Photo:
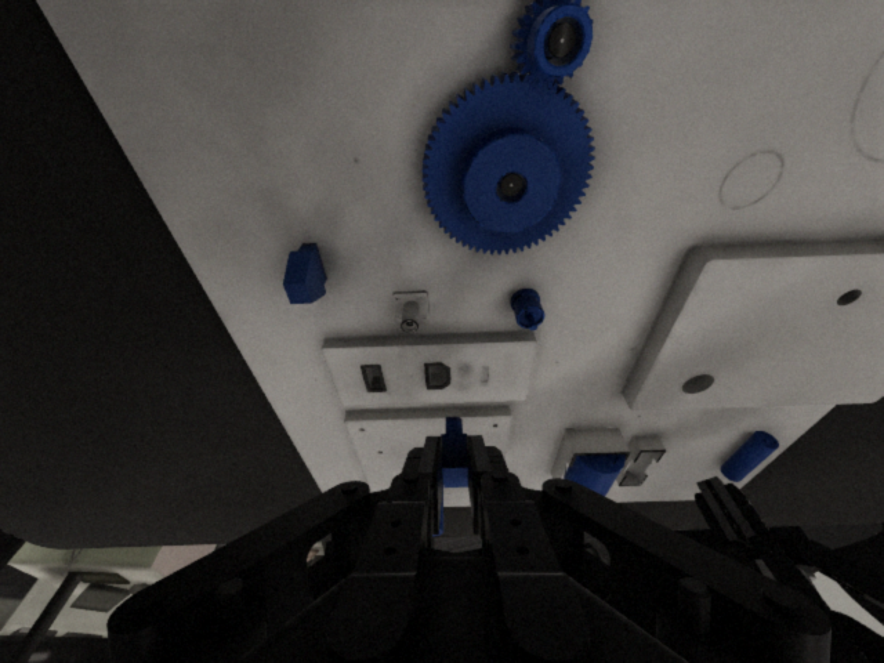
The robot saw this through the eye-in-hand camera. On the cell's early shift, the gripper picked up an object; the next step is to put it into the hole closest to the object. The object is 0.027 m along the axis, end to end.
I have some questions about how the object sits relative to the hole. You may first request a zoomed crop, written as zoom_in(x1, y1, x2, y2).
zoom_in(360, 320, 540, 500)
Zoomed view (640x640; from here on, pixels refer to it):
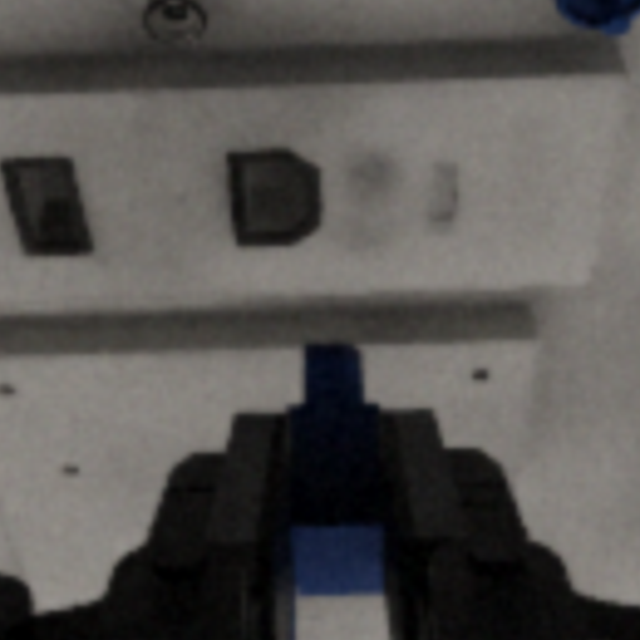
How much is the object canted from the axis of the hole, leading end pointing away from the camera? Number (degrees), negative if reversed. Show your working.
If it were straight, the object would be seen about 56° from end-on
It's seen about 60° from end-on
Its back end leans 60 - 56 = 4° away from the camera, so its leading end points towards the camera
So: -4
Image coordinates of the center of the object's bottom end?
[334, 374]
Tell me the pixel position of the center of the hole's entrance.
[275, 200]
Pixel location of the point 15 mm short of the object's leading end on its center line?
[337, 475]
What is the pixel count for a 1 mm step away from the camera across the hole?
4.1
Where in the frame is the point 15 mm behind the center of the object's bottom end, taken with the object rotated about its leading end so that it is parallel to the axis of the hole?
[339, 471]
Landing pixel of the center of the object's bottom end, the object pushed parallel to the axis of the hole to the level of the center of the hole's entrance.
[326, 198]
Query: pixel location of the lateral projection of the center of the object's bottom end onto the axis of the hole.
[275, 376]
